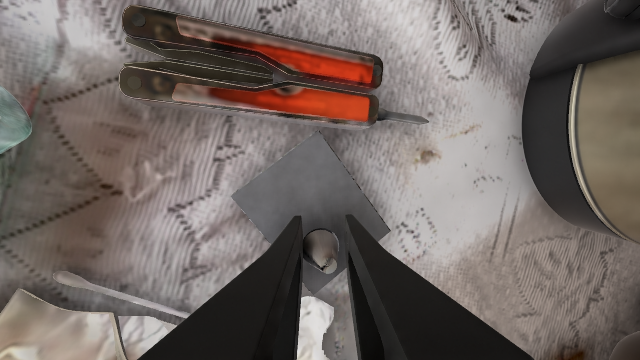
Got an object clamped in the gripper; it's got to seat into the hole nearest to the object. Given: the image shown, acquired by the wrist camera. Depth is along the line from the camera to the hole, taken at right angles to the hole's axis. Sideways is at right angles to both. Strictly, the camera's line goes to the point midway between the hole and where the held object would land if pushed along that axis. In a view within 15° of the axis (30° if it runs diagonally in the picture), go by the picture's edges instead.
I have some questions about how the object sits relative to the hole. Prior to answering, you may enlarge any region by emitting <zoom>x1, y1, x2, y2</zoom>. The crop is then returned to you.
<zoom>270, 190, 370, 290</zoom>
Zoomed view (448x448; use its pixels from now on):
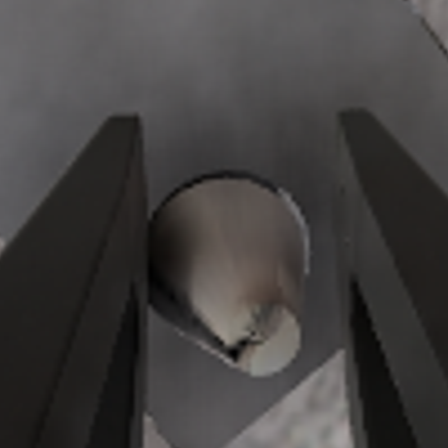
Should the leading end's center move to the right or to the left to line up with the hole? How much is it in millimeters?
right, 0.4 mm
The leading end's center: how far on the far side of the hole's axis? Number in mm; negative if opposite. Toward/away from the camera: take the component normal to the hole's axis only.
-3.1
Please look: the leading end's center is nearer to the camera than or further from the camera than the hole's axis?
nearer
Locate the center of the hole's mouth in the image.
x=225, y=256
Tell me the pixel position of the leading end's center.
x=223, y=260
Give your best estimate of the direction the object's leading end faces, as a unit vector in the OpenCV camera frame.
[-0.19, -0.11, 0.97]
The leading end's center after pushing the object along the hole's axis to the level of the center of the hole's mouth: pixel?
x=206, y=233
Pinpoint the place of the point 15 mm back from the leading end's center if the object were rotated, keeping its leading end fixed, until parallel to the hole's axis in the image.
x=258, y=318
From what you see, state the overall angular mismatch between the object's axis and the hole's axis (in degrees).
2°
